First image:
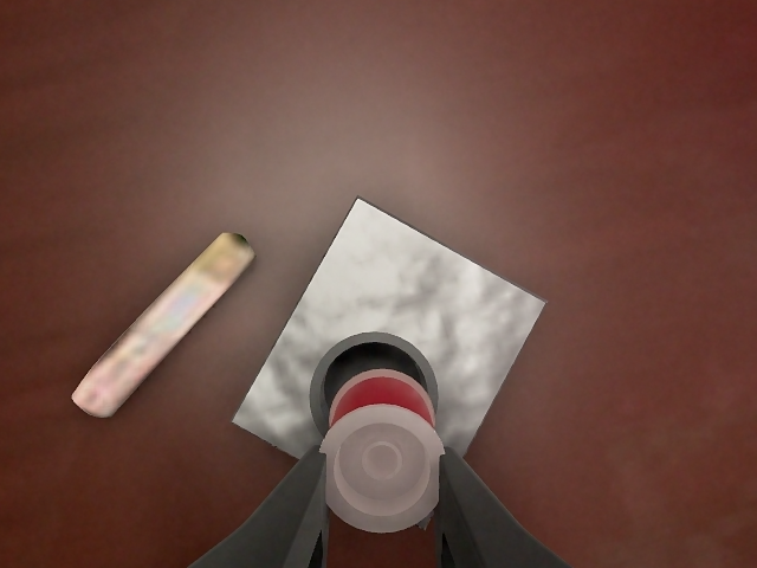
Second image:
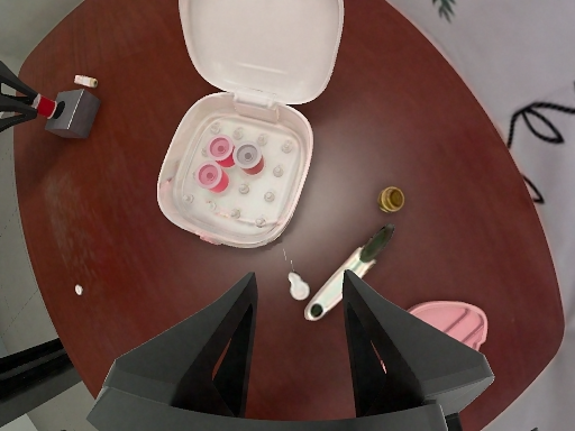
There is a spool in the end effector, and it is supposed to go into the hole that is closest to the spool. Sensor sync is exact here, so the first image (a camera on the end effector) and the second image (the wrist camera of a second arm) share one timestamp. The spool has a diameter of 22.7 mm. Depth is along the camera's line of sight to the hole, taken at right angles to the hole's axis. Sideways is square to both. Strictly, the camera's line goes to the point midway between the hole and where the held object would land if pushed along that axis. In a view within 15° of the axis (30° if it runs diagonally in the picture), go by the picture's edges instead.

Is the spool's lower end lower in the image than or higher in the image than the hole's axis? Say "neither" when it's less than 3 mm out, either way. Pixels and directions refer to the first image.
Lower

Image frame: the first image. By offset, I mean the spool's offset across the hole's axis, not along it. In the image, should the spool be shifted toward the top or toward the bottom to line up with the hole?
Toward the top

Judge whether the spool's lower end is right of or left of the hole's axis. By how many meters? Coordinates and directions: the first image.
Right, 0.0016 m

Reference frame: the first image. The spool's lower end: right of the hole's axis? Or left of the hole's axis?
Right

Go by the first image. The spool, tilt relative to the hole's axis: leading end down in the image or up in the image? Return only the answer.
Up

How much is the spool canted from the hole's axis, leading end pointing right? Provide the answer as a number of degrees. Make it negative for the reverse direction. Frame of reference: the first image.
2

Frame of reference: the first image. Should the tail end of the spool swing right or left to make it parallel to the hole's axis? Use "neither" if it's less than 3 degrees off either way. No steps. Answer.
neither

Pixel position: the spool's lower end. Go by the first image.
(382, 419)

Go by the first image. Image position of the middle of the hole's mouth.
(374, 396)

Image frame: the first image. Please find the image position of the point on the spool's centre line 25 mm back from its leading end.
(381, 464)

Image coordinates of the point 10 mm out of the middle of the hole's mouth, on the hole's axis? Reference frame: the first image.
(375, 402)

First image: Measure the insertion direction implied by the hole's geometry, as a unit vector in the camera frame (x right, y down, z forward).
[-0.03, 0.05, 1.00]

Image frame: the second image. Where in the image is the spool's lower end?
(52, 110)

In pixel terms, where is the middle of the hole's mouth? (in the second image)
(58, 109)

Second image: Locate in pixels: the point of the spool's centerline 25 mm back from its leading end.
(37, 103)

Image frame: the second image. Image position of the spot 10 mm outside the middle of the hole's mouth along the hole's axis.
(53, 106)

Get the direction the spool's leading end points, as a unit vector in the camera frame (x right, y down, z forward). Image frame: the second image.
[0.20, 0.07, 0.98]

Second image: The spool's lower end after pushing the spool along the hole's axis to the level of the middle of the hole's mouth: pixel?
(56, 112)

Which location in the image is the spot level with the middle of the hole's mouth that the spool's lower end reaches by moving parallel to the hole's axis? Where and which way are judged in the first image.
(380, 413)

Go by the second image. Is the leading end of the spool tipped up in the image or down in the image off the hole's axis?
Up
